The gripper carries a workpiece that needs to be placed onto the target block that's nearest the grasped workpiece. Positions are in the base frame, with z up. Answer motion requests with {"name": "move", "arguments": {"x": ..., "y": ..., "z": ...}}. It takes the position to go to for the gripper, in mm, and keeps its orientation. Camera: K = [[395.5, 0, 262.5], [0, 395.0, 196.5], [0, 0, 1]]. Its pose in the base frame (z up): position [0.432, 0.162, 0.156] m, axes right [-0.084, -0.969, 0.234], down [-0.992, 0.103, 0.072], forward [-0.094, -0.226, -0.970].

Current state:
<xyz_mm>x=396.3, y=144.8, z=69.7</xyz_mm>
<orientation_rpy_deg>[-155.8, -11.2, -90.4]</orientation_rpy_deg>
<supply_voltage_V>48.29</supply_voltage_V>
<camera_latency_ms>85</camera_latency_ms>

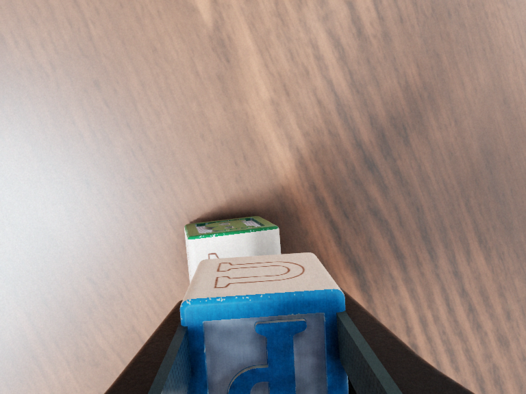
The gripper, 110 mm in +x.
{"name": "move", "arguments": {"x": 506.3, "y": 144.8, "z": 69.7}}
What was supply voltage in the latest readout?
48.29 V
